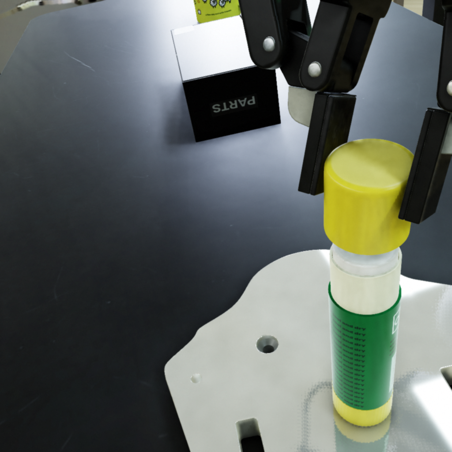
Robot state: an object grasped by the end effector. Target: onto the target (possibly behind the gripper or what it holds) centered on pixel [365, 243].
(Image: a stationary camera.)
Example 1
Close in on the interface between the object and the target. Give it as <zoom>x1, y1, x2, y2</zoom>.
<zoom>270, 130, 430, 290</zoom>
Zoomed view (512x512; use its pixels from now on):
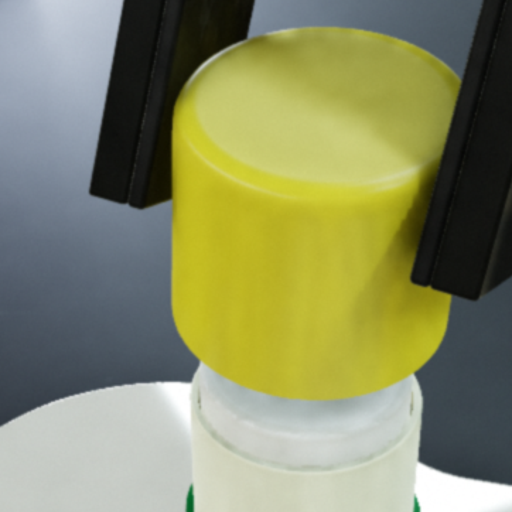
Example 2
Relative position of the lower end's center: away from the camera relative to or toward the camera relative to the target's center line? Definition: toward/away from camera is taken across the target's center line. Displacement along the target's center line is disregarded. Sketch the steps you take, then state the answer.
Lower end at [306, 304], target at [304, 362]
Gap along the axis ≈ 7.1 mm
Pushed straight on, it lands at [306, 349]
Its miss has a component of 12.9 px away from the camera
Scale that way ≈ 5.49 px/mm
Offset = 12.9 / 5.49 = 2.3 mm
Final answer: away
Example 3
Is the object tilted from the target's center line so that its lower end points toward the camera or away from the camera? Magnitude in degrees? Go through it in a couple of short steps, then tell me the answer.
If it were straight, the object would be seen about 51° from end-on
It's seen about 46° from end-on
Its back end leans 51 - 46 = 5° toward the camera, so its lower end points away from the camera
Final answer: away, 5 degrees
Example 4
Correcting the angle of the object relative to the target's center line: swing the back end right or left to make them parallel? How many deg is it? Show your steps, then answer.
Lower end at [306, 304]
20 mm back along its center line: [316, 172]
If it were straight, that would be at [309, 164]
The difference has a component of 7.1 px right
At about 9.52 px/mm, that's 7.1 / 9.52 = 0.7 mm
Its back end leans asin(0.7 / 20) = 2° that way, so its lower end points left
Final answer: left, 2 degrees
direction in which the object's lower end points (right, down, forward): [0.14, 0.72, 0.68]
